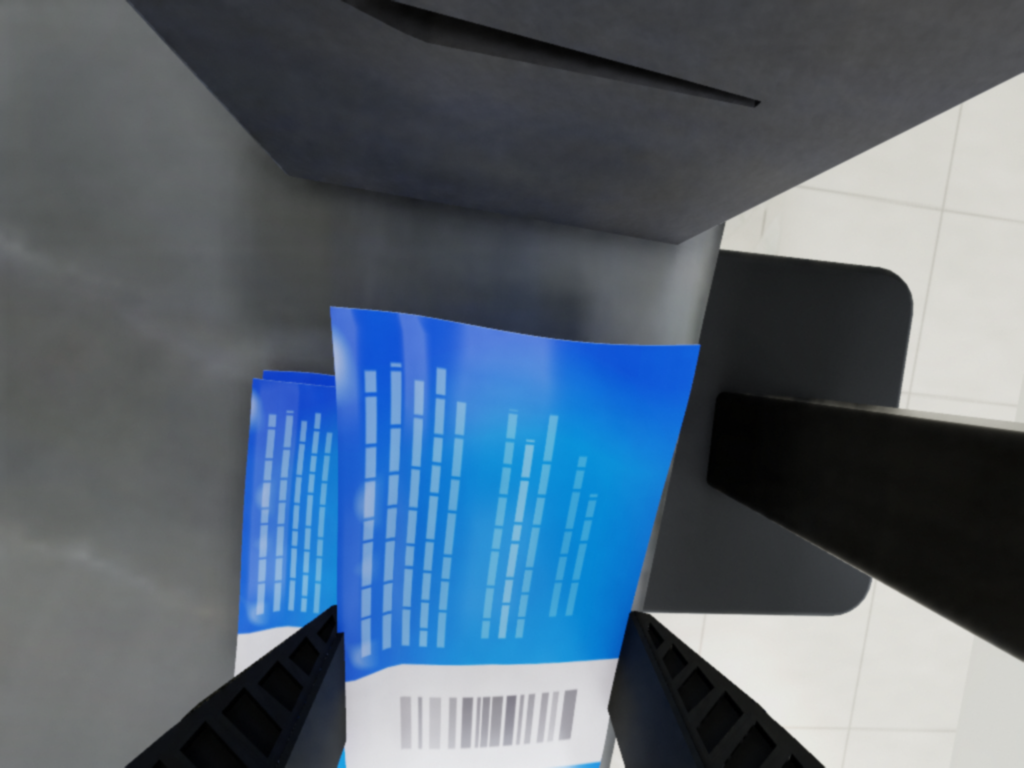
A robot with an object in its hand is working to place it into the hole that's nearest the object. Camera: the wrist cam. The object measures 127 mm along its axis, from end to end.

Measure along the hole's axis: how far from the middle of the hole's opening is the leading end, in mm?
33.6 mm
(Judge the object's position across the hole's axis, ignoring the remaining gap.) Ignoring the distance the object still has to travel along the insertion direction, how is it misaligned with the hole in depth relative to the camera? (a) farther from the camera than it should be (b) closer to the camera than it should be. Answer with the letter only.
a
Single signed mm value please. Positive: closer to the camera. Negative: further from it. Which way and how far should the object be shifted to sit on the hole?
4.9
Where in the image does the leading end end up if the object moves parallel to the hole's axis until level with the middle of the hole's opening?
(555, 92)
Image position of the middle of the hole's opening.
(561, 62)
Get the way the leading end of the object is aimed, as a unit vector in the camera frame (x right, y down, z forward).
[0.10, -0.96, -0.25]
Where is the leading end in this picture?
(531, 323)
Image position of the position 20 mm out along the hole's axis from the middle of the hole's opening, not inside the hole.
(544, 218)
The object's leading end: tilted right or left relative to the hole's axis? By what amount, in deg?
0°
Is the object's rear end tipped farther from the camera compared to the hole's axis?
yes
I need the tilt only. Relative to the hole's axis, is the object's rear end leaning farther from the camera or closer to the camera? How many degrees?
farther, 11°
